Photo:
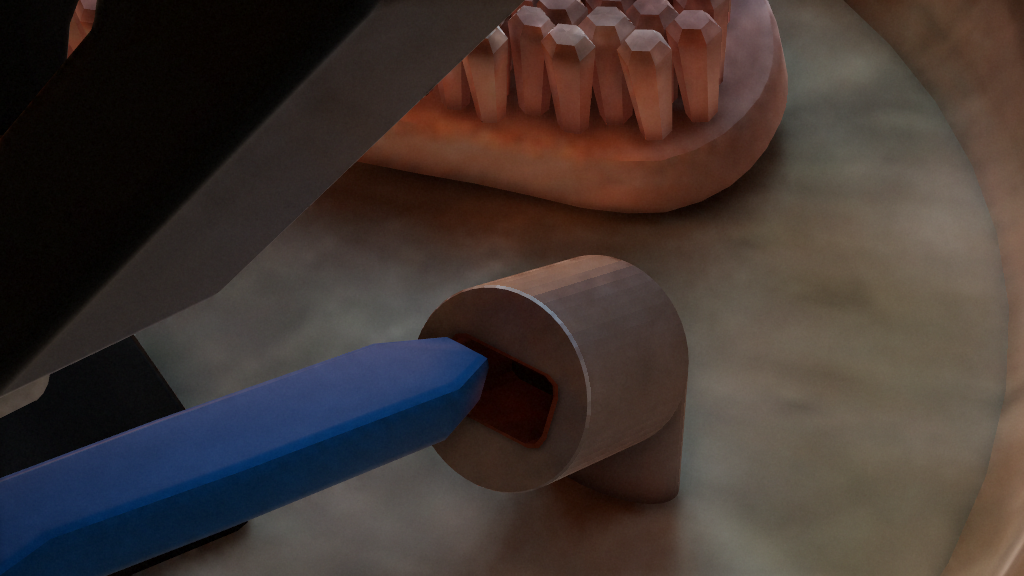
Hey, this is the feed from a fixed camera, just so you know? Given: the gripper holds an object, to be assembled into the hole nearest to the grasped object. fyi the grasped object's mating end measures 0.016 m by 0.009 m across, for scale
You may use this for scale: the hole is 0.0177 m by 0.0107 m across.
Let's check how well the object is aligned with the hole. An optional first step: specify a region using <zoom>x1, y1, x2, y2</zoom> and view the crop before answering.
<zoom>170, 120, 580, 530</zoom>
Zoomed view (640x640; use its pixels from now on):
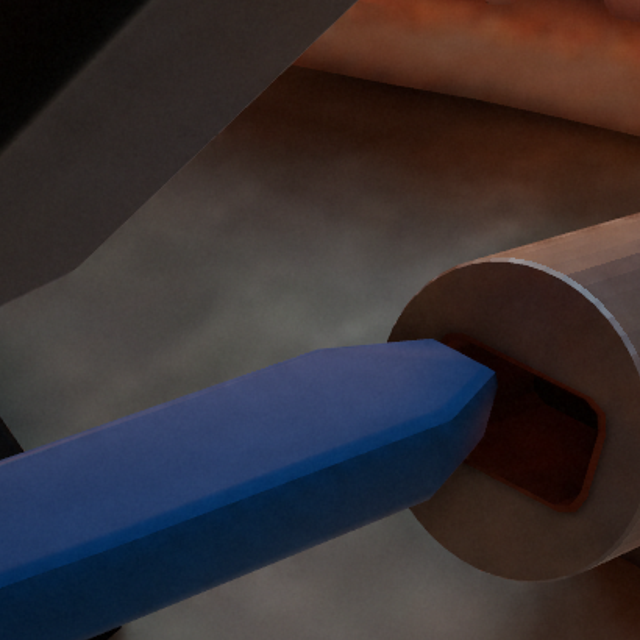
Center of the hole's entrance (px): (510, 422)
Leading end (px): (455, 392)
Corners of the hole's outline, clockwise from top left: (447, 330), (605, 409), (574, 515), (418, 434)
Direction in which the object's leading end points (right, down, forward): [0.53, -0.18, 0.83]
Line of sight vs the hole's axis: 35°
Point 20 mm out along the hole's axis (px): (385, 468)
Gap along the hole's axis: 3 mm
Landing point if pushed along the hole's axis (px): (471, 386)
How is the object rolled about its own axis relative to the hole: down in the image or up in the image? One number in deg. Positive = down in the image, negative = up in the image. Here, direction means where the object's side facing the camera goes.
1
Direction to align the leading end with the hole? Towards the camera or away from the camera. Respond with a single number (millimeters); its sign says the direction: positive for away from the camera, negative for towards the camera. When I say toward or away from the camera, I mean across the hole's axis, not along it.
-3
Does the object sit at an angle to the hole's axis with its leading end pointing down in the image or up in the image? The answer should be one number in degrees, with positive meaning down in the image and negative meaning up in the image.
-1
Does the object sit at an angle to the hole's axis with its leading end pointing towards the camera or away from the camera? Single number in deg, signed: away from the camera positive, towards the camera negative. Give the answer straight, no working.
0
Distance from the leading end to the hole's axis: 5 mm
